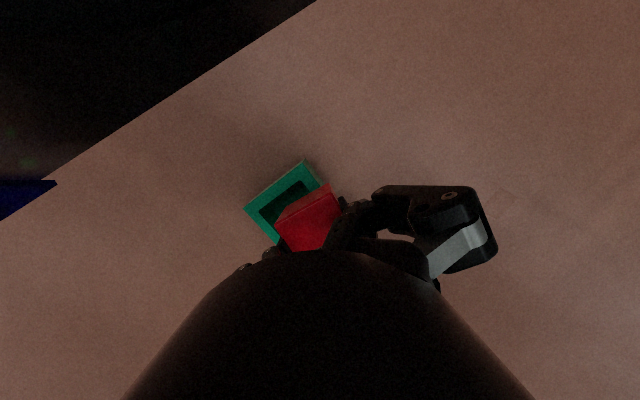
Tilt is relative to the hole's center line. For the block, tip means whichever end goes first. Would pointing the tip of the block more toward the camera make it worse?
No
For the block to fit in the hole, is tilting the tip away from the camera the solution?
No
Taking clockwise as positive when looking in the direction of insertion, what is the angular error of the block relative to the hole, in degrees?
6°
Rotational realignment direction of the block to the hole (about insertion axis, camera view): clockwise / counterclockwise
counterclockwise
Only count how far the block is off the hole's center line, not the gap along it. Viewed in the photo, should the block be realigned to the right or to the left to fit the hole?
Left
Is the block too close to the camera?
Yes.
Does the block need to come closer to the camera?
No.
